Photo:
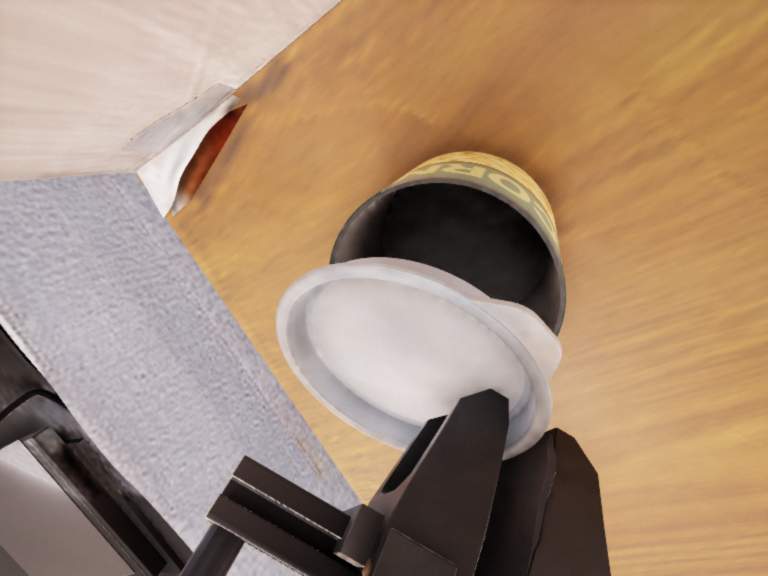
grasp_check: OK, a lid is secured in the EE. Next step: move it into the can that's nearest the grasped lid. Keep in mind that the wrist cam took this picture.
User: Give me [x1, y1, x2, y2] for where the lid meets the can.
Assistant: [200, 80, 640, 520]
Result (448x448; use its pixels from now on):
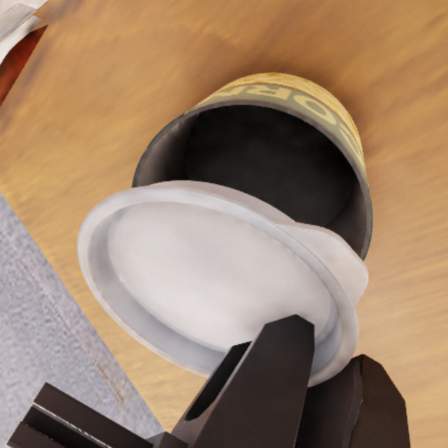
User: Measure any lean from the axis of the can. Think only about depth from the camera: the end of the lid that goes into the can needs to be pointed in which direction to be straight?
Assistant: Away from the camera
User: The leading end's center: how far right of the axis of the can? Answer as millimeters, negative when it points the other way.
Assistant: -0.1
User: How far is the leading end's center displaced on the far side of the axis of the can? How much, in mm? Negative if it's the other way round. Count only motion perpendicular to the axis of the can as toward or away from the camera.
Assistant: +8.2
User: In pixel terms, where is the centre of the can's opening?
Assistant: (242, 221)
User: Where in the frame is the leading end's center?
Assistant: (216, 278)
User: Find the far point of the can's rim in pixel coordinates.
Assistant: (203, 306)
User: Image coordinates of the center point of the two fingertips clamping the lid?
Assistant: (316, 349)
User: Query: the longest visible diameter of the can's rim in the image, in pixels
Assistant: 235 px
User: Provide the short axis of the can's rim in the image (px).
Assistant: 210 px
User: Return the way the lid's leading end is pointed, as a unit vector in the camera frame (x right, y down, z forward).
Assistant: [0.38, -0.63, 0.67]
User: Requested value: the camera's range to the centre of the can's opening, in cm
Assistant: 12.3 cm
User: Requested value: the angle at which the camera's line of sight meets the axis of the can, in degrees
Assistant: 26°
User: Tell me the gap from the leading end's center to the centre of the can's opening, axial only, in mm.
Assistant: 17.6 mm
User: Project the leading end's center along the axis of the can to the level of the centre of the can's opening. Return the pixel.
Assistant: (231, 245)
